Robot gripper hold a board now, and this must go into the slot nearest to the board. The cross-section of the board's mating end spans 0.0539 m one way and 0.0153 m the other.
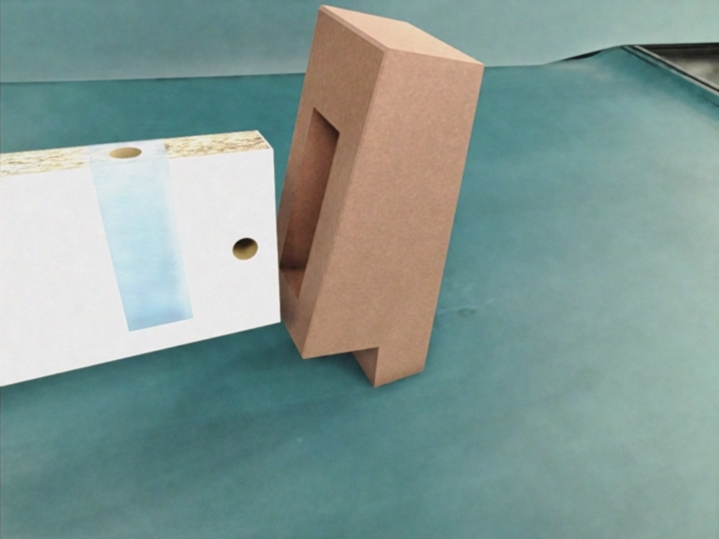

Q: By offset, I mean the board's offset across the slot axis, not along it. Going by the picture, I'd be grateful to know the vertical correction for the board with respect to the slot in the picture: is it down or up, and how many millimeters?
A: Up, 6 mm
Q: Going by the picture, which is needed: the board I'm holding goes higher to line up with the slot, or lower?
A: higher
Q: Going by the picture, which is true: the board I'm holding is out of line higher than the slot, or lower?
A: lower
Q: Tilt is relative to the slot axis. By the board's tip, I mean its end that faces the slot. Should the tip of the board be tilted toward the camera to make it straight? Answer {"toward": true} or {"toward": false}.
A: {"toward": false}
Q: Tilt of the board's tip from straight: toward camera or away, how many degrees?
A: Toward, 8°
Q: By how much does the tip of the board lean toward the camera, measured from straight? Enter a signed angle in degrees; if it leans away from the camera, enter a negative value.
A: 8°
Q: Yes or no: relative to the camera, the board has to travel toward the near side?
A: No
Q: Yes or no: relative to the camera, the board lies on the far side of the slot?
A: No
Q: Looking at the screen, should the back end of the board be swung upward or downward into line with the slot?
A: upward
